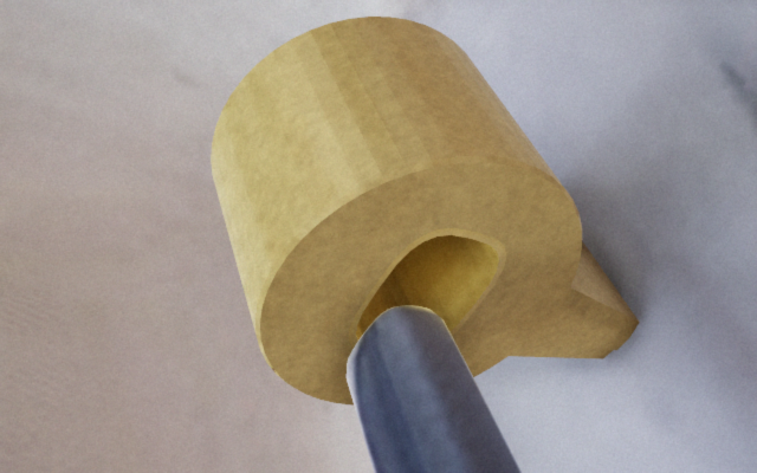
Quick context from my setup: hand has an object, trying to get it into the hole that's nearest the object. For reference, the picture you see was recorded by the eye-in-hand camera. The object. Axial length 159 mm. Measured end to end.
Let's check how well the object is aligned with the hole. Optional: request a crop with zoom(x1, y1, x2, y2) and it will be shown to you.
zoom(200, 23, 650, 473)
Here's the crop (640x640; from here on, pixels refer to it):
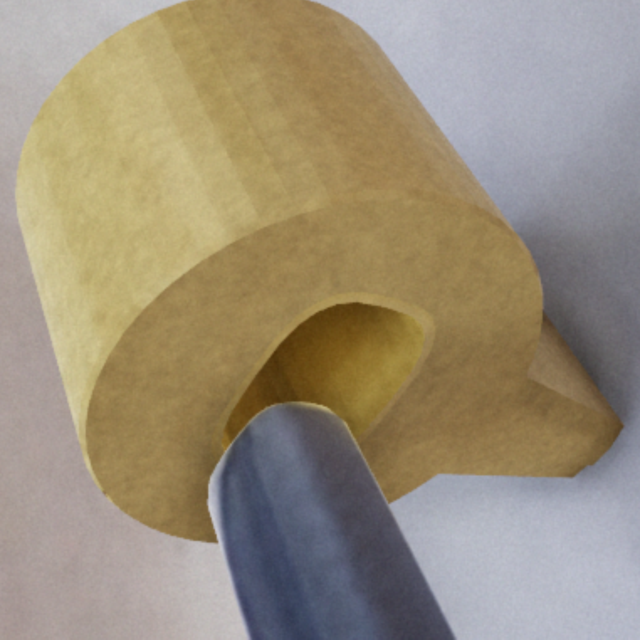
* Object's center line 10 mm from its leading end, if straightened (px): (307, 539)
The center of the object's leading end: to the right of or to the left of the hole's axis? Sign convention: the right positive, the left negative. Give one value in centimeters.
-0.54
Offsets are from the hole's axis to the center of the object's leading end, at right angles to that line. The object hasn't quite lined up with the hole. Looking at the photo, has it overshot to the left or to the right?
It has overshot to the left.
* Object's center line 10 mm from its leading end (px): (307, 543)
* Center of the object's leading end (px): (262, 432)
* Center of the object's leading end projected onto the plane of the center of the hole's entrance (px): (256, 418)
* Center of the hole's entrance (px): (322, 392)
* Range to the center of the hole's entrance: 9.1 cm
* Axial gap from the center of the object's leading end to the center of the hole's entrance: 0.15 cm
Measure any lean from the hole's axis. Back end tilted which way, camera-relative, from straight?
Away from the camera.
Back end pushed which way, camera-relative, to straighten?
Toward the camera.
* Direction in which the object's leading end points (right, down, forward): [-0.31, -0.71, 0.64]
